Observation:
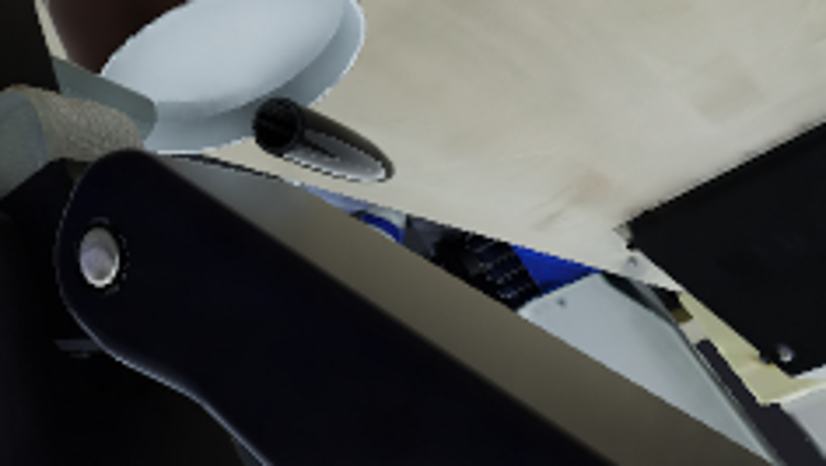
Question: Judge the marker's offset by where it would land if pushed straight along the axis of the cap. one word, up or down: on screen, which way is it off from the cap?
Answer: down
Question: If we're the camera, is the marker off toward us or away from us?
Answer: toward us
